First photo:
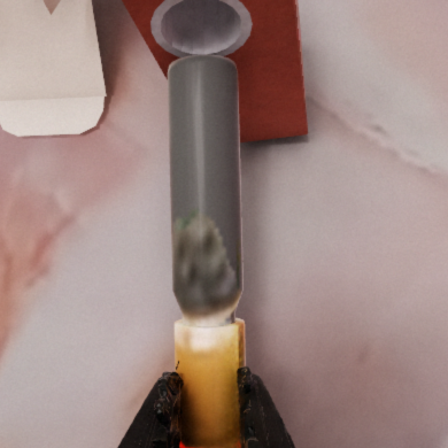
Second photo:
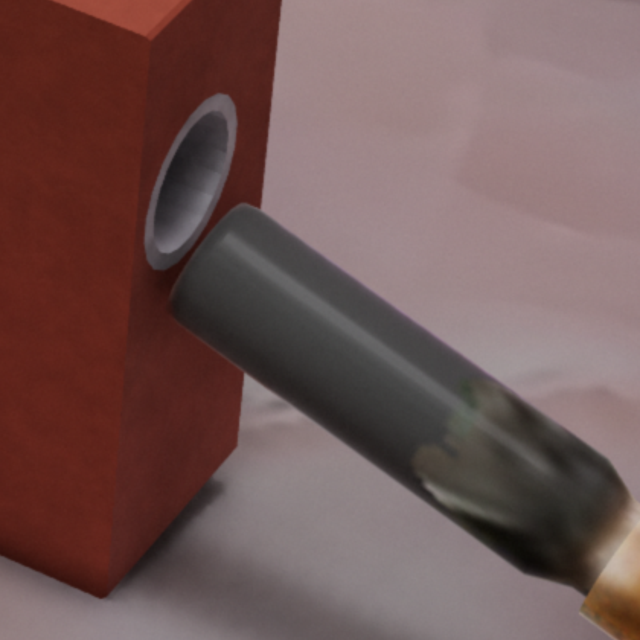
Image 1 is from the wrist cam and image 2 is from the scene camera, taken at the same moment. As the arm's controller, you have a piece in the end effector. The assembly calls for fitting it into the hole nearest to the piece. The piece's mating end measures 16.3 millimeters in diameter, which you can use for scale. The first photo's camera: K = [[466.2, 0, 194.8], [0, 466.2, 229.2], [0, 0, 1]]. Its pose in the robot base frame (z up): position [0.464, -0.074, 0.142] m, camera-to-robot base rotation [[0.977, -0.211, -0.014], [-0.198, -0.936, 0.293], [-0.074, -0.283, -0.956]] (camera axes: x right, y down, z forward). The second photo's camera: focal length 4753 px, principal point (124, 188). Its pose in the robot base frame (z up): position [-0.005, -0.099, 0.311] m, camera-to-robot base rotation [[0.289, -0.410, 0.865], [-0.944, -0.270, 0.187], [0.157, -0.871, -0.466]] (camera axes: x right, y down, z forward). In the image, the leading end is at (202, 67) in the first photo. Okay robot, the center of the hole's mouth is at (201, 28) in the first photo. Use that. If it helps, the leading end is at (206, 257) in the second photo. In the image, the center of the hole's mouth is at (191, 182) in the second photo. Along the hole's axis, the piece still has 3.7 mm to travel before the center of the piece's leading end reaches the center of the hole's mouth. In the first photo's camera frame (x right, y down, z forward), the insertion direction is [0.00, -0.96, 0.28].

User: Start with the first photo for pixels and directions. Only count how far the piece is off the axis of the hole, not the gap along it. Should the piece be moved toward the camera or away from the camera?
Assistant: toward the camera
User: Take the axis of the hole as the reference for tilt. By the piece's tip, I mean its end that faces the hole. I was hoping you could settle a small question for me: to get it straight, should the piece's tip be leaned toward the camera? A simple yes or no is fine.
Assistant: No
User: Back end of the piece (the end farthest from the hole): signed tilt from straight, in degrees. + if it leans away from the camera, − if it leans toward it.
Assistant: 16°
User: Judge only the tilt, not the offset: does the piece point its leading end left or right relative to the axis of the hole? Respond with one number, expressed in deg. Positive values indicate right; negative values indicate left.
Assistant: -1
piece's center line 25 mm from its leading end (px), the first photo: (204, 174)
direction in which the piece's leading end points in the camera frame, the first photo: [-0.02, -1.00, 0.01]
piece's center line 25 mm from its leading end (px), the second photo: (378, 382)
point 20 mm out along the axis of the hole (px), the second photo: (344, 242)
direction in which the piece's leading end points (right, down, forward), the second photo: [-0.79, -0.57, 0.21]
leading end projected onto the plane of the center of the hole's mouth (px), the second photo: (178, 246)
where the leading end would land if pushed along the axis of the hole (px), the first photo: (202, 53)
